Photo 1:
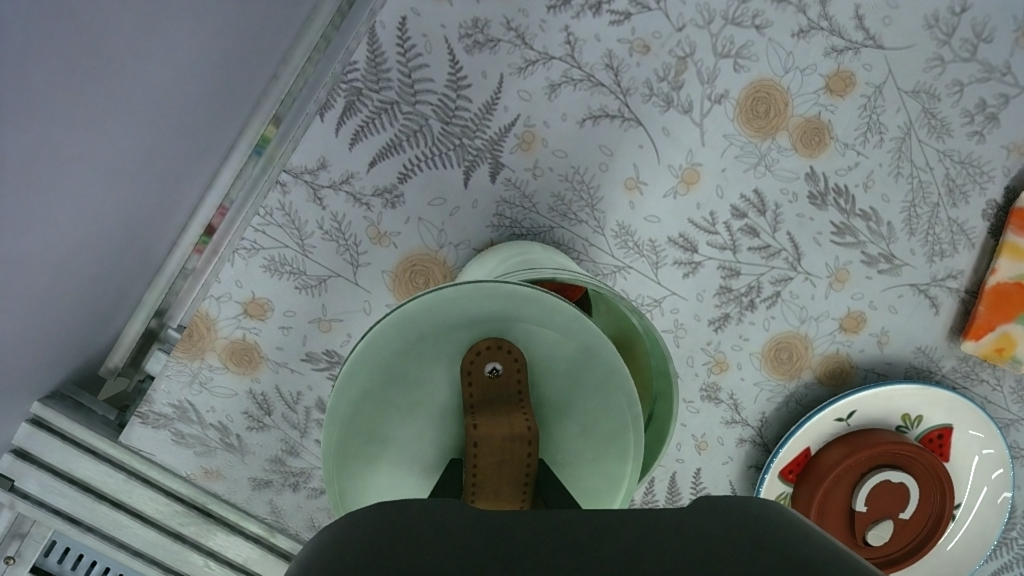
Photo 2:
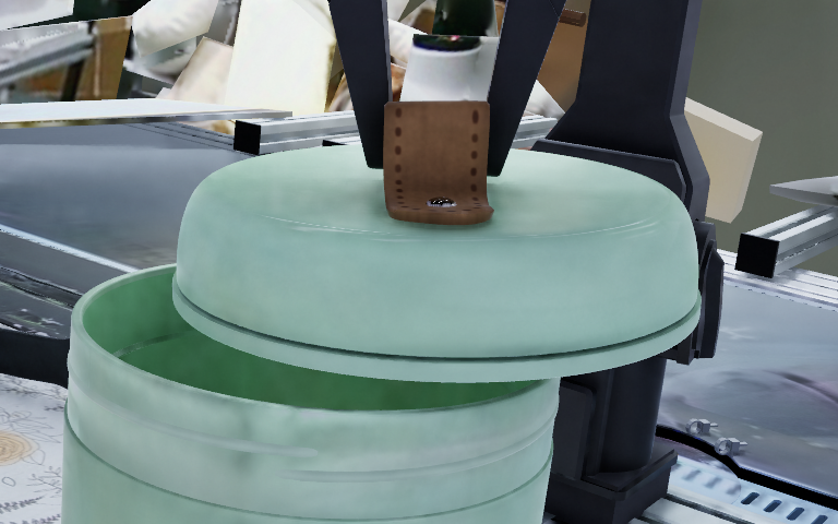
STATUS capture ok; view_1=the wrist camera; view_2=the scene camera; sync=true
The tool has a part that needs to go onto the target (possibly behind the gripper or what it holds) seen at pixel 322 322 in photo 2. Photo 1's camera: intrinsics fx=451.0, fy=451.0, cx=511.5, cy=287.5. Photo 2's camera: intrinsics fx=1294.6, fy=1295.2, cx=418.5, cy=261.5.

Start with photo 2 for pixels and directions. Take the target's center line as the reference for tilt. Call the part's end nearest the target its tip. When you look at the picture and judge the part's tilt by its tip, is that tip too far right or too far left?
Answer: The tip is too far right.

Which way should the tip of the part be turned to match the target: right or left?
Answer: Left
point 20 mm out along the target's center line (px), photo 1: [554, 434]
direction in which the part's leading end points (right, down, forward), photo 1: [-0.12, -0.17, 0.98]
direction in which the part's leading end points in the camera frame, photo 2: [-0.03, 0.97, 0.26]

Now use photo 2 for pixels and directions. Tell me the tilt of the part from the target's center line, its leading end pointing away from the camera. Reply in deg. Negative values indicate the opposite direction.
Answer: 1
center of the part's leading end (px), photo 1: [486, 428]
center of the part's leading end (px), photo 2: [435, 292]
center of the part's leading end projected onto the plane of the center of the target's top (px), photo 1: [486, 417]
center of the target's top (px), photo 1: [547, 409]

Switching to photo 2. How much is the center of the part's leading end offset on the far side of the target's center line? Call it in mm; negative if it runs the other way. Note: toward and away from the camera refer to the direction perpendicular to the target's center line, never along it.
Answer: 3.6
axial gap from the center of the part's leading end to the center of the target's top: 8.3 mm
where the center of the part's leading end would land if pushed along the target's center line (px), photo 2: [431, 328]

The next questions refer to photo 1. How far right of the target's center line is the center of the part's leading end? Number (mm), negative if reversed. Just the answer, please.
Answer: -24.0
